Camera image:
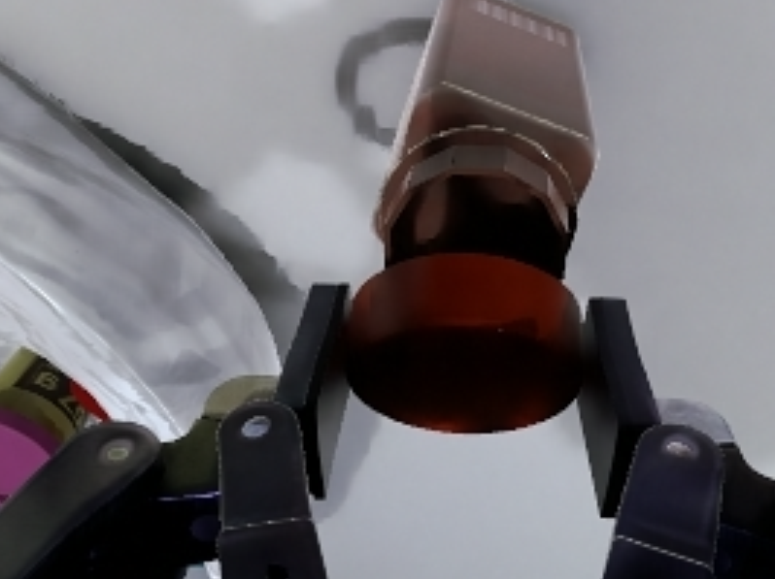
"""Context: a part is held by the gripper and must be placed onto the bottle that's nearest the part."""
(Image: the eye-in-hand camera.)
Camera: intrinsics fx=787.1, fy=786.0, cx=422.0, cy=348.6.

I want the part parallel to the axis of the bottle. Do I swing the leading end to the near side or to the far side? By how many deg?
far side, 20 degrees

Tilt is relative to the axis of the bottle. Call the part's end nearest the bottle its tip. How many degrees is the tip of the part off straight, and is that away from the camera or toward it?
20°, toward the camera

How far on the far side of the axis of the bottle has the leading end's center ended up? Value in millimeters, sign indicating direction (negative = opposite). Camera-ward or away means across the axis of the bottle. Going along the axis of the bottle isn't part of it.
5.8

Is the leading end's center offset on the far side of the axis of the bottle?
yes

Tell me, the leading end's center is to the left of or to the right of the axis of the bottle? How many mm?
left, 0.6 mm

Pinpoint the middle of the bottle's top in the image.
[474, 253]

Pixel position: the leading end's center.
[465, 321]

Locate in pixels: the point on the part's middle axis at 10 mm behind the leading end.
[463, 366]

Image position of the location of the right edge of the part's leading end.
[580, 328]

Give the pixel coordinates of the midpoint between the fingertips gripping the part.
[465, 322]

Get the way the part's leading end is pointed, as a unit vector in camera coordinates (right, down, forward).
[0.07, -0.86, 0.51]

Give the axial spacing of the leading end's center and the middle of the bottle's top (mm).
15.2 mm

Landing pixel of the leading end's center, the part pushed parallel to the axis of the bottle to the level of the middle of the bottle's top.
[469, 277]
